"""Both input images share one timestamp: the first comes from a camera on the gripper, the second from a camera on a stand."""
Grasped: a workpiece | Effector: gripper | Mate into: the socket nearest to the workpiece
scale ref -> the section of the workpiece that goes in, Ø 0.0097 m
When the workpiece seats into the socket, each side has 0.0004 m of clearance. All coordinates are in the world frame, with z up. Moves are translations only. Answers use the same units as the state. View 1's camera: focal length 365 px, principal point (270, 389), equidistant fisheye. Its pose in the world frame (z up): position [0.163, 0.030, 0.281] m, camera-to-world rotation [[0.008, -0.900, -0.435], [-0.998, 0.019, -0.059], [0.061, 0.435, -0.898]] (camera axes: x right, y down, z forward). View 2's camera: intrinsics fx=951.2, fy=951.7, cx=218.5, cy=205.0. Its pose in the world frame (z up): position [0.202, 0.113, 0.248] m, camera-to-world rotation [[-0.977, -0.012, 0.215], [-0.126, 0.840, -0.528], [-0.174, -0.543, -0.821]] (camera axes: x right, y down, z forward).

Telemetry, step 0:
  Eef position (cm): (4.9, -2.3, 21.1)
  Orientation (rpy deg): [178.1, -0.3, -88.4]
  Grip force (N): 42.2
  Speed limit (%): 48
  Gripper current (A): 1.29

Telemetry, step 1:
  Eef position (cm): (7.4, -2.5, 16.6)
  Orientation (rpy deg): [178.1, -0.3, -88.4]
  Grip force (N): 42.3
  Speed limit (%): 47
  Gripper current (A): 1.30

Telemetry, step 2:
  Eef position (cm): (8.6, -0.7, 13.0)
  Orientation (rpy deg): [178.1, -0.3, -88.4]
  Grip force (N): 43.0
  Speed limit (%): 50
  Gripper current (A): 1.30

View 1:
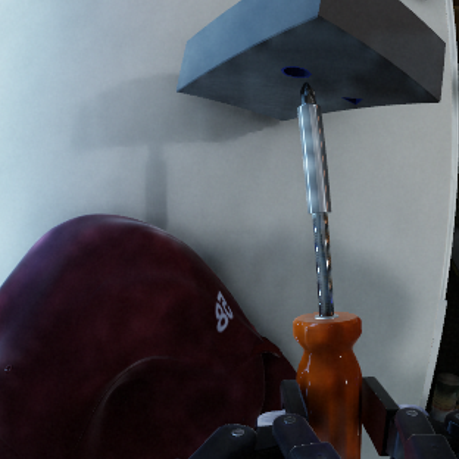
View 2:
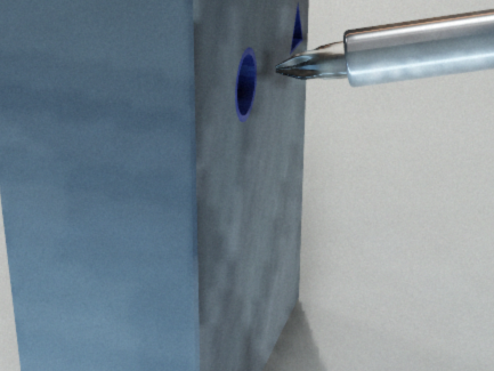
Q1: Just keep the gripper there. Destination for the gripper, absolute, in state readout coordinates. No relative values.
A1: (8.6, -0.7, 13.0)

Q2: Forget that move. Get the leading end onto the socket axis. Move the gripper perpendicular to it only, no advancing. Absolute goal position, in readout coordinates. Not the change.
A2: (8.7, -0.2, 13.1)
